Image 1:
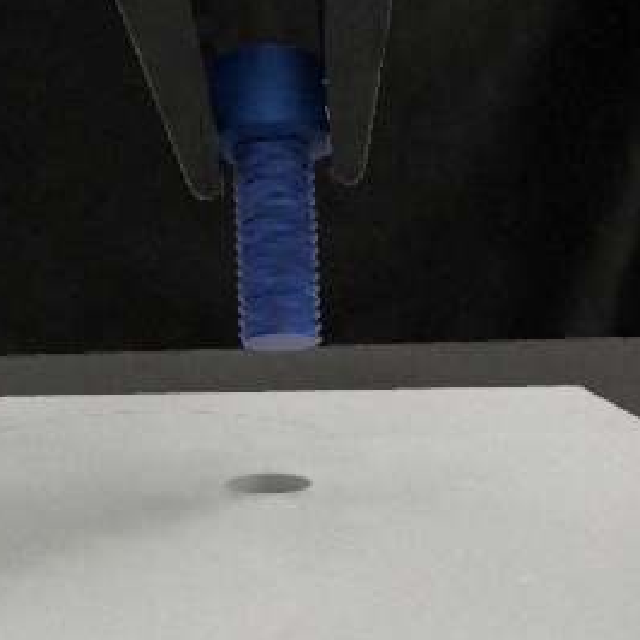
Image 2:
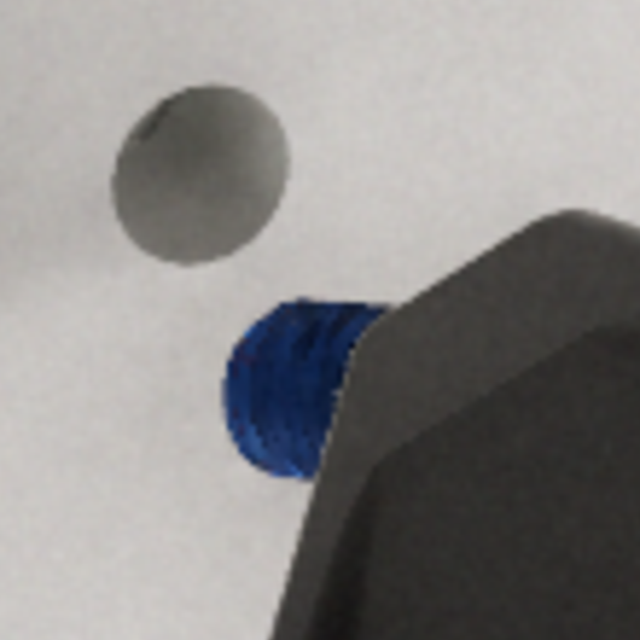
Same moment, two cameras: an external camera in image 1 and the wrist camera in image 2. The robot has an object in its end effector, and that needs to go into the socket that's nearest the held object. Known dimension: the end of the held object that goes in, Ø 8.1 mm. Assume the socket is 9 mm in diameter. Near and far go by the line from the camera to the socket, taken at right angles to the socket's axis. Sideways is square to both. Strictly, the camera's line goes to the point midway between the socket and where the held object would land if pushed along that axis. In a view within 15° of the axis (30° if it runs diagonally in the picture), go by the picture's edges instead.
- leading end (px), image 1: x=280, y=343
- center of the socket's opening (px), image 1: x=268, y=482
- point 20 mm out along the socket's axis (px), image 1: x=267, y=290
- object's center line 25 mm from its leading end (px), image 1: x=271, y=100
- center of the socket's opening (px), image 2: x=202, y=176
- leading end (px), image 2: x=294, y=388
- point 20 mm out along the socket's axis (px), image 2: x=381, y=332
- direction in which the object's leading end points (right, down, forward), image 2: [-0.62, -0.04, 0.78]
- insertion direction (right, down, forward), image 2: [-0.46, -0.36, 0.81]
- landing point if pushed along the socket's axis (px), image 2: x=164, y=266
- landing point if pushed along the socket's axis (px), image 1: x=281, y=493
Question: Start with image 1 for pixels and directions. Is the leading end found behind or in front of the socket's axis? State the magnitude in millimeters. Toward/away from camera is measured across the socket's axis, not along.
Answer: in front, 5 mm
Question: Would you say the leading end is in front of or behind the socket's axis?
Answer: in front
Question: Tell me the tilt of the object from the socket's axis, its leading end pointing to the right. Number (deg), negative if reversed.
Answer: +2
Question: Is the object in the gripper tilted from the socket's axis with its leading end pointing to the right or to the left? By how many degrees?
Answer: right, 2°
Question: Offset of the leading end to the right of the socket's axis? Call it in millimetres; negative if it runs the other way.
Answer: +1
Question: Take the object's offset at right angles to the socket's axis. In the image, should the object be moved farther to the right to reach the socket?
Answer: No
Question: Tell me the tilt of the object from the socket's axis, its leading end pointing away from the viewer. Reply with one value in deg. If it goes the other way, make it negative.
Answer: -21
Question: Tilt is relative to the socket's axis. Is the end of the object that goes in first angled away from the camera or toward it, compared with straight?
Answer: toward
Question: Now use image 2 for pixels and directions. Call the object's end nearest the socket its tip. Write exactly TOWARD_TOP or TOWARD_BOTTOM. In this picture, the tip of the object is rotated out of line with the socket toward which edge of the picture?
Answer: TOWARD_BOTTOM
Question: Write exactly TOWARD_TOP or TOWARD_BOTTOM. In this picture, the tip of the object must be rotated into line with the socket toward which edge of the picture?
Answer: TOWARD_TOP
